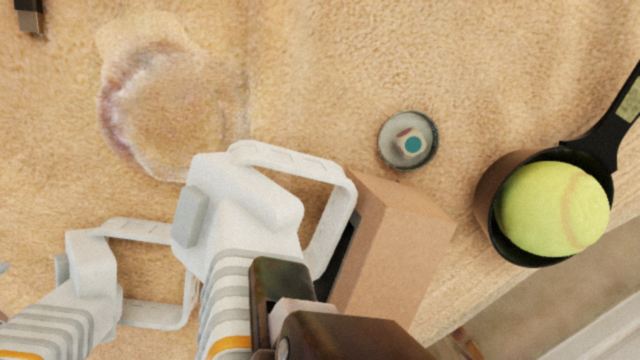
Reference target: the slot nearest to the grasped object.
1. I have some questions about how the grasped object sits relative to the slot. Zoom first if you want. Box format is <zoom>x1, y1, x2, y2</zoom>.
<zoom>150, 20, 490, 360</zoom>
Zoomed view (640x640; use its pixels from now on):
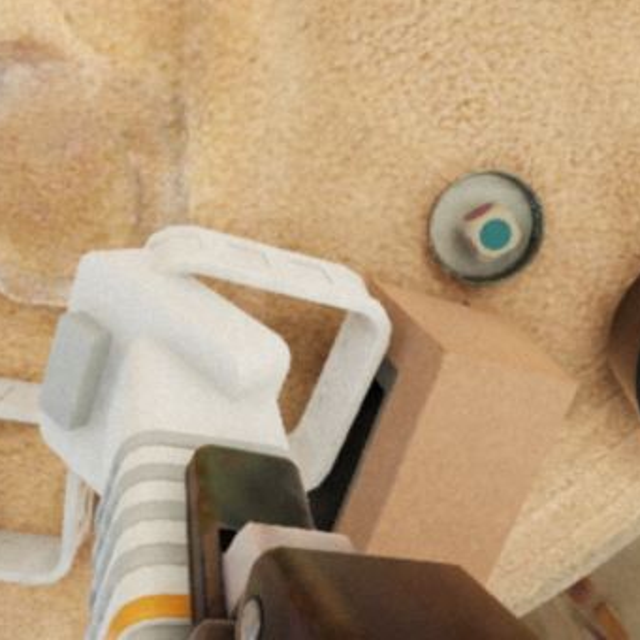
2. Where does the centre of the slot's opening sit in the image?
[332, 474]
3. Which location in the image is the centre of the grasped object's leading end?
[346, 388]
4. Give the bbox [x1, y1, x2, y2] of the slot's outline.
[289, 355, 385, 597]
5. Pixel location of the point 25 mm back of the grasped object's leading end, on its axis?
[278, 376]
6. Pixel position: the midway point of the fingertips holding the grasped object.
[209, 523]
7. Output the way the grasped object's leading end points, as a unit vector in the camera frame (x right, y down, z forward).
[0.90, 0.22, 0.38]
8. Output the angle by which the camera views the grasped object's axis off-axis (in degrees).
63.5
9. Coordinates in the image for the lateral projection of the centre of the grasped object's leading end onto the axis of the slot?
[321, 472]
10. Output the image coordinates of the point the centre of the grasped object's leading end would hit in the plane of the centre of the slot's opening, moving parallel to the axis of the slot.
[357, 391]
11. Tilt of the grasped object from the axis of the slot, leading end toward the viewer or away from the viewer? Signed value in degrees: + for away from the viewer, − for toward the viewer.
4.2
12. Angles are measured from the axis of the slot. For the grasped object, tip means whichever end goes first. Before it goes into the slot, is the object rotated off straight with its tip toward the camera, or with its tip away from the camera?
It's rotated with its tip away from the camera.
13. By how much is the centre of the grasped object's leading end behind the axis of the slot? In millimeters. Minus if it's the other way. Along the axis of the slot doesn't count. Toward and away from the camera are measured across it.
-8.4
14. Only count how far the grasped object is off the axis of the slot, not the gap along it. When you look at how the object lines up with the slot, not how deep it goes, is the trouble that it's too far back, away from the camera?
No
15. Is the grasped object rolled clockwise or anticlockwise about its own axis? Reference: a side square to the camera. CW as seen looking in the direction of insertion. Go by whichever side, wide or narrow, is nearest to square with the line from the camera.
clockwise
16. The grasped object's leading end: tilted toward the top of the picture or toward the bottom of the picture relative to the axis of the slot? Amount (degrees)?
2.0 deg up
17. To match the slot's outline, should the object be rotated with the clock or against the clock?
against
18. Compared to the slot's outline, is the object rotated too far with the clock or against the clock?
with
